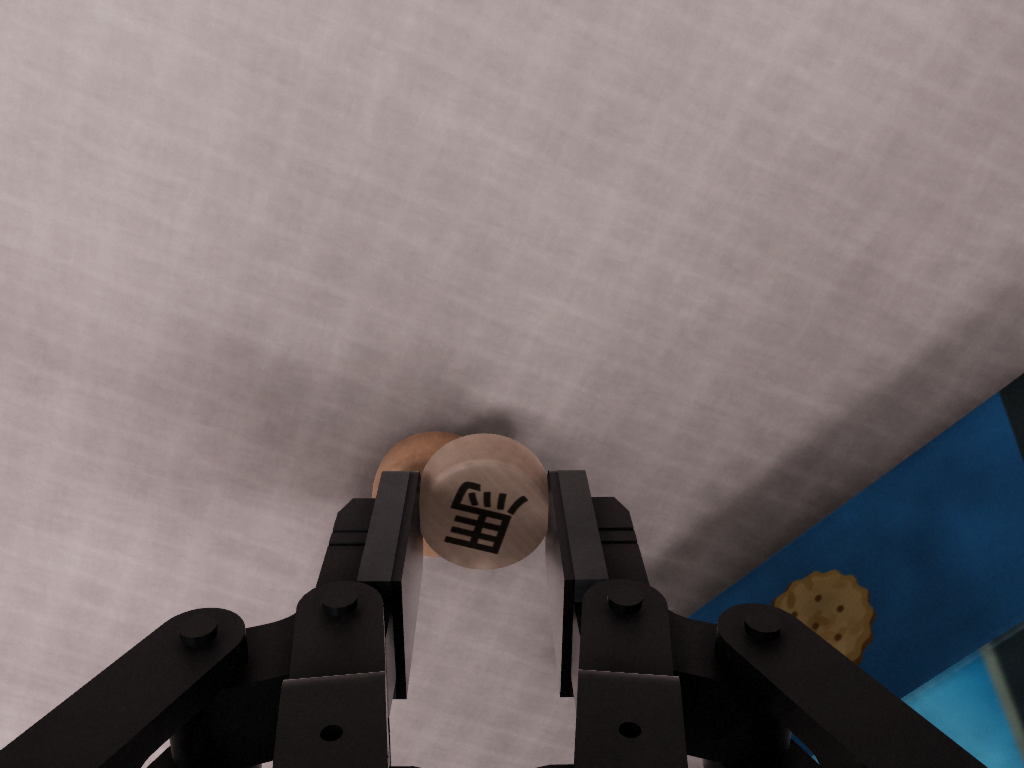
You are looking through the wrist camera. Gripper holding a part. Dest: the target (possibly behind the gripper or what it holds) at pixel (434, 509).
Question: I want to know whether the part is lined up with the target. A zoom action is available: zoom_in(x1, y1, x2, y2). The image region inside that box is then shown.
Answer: zoom_in(370, 380, 710, 720)
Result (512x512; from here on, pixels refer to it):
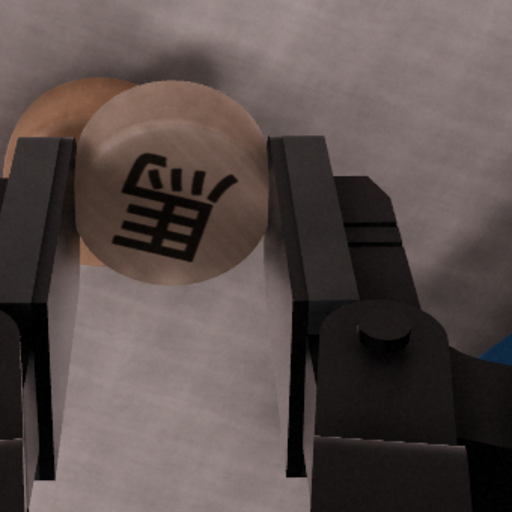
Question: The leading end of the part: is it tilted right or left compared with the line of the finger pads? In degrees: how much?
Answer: 0°
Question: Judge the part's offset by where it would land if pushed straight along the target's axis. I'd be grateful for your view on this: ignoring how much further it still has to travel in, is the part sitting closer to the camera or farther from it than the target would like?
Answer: closer
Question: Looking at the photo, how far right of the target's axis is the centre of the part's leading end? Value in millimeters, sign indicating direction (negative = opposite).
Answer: 9
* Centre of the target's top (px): (97, 195)
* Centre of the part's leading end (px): (171, 160)
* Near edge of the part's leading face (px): (175, 76)
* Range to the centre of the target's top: 19.4 cm
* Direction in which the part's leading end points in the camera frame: [-0.03, -0.46, 0.89]
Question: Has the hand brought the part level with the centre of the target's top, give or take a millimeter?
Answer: No
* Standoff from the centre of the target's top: 3 mm
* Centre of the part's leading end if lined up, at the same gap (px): (96, 209)
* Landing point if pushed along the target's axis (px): (171, 147)
